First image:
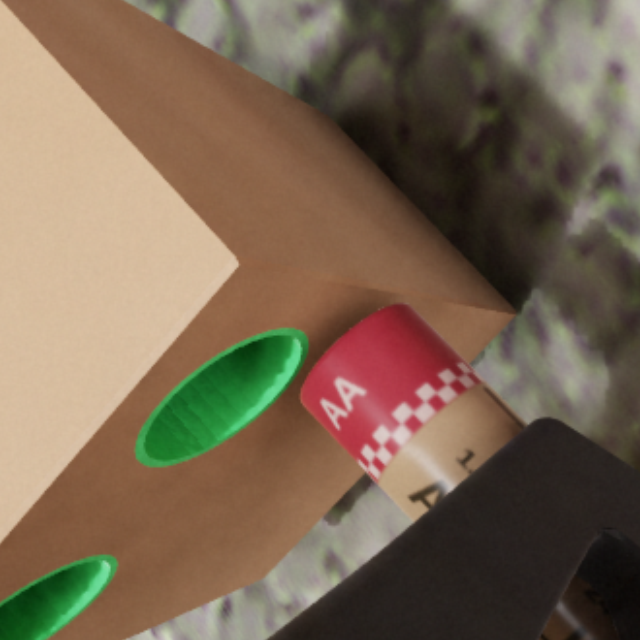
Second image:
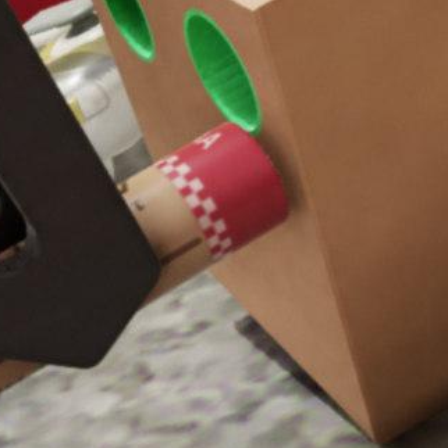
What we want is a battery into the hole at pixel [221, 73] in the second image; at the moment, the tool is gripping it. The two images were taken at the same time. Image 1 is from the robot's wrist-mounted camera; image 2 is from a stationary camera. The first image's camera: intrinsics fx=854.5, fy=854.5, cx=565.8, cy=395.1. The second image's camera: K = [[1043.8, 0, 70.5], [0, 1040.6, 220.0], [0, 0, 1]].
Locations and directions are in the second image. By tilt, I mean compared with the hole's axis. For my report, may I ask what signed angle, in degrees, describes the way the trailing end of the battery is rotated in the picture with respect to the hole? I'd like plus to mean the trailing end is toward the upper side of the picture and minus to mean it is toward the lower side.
-2°
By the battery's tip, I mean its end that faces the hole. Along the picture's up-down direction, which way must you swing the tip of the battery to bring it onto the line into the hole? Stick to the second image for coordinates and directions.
Downward
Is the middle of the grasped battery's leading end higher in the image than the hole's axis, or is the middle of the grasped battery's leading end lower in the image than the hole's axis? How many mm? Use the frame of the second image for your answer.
13 mm lower
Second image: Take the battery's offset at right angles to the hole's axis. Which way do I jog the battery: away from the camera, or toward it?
away
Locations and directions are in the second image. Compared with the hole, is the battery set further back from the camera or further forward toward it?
Further forward
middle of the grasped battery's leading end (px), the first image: (348, 344)
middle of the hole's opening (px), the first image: (227, 398)
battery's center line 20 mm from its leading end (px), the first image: (490, 492)
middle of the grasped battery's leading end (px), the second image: (264, 166)
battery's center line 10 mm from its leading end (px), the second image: (195, 207)
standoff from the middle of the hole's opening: 1 mm
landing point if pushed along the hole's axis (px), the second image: (274, 161)
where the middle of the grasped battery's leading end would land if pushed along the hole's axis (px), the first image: (339, 334)
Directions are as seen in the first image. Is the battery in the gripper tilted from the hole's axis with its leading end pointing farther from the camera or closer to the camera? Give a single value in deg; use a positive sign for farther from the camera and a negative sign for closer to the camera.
-1
